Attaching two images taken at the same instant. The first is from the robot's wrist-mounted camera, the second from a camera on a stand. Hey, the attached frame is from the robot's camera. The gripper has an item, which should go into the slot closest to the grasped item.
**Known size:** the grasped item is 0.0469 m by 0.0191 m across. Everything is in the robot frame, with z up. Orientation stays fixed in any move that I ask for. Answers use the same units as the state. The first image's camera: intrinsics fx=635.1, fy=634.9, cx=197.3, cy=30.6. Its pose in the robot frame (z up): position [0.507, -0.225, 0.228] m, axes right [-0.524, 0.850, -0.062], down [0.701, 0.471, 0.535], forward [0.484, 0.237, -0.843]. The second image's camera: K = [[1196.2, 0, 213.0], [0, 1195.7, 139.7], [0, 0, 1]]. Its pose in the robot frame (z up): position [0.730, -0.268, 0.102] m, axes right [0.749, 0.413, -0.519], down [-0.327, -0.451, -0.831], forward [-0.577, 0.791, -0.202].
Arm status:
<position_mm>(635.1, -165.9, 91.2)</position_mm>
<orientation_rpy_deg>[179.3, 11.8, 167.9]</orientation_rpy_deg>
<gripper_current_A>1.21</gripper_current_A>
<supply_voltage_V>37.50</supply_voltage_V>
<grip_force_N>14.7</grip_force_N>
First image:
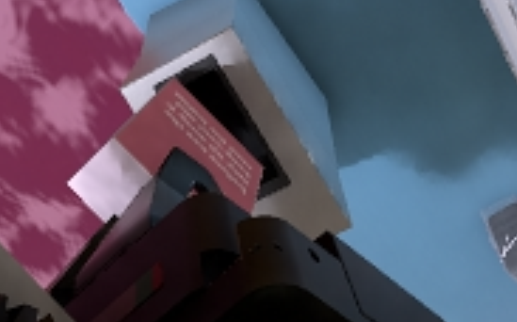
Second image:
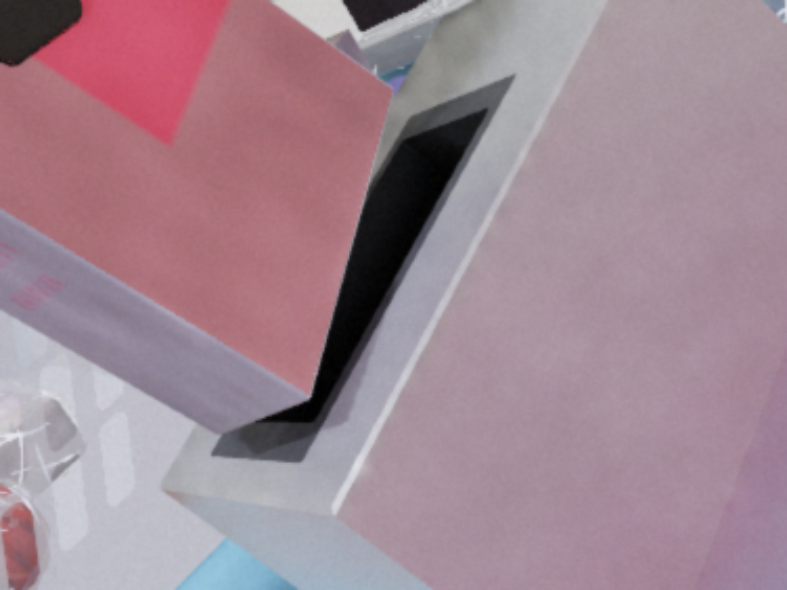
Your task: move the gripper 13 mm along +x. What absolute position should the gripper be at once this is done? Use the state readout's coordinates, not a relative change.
(648.1, -165.9, 91.2)

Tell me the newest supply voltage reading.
37.50 V

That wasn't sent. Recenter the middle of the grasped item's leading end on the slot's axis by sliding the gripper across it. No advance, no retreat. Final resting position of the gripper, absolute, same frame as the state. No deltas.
(632.7, -158.2, 92.1)
